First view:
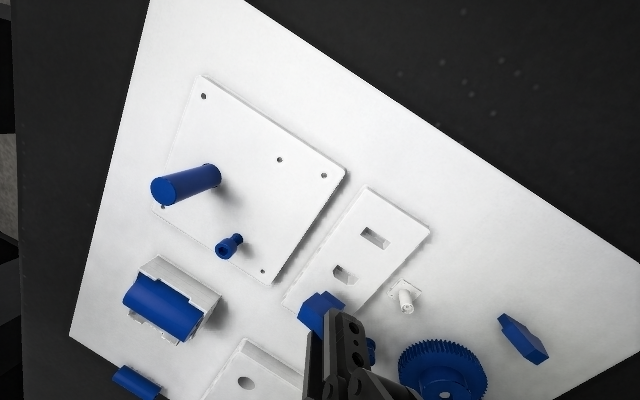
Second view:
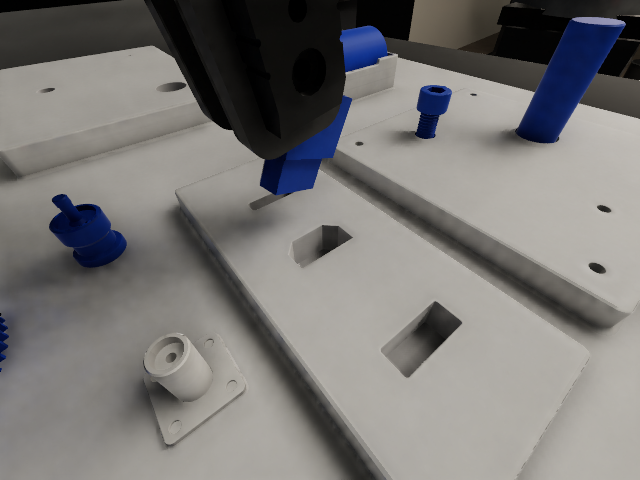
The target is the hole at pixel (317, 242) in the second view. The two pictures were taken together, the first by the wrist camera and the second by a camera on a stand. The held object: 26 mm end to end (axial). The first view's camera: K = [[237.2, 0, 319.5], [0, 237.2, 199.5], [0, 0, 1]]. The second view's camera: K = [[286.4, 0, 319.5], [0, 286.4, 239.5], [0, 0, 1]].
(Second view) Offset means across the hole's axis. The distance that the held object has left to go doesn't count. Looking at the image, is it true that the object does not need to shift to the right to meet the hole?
No
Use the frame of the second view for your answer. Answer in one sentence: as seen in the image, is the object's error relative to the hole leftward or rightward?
Its error is leftward.
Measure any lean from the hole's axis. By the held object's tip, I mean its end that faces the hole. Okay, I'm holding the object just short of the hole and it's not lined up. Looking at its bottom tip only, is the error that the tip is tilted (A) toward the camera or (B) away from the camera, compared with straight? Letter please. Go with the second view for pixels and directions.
A
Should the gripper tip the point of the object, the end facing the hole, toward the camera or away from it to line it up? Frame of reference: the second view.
Away from it
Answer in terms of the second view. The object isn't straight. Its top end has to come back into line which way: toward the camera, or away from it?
toward
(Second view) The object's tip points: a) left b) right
a
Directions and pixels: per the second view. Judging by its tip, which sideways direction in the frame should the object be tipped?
Right
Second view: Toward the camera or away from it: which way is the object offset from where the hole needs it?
Away
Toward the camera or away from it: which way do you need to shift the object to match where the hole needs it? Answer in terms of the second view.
Toward
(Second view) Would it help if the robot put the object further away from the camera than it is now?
No
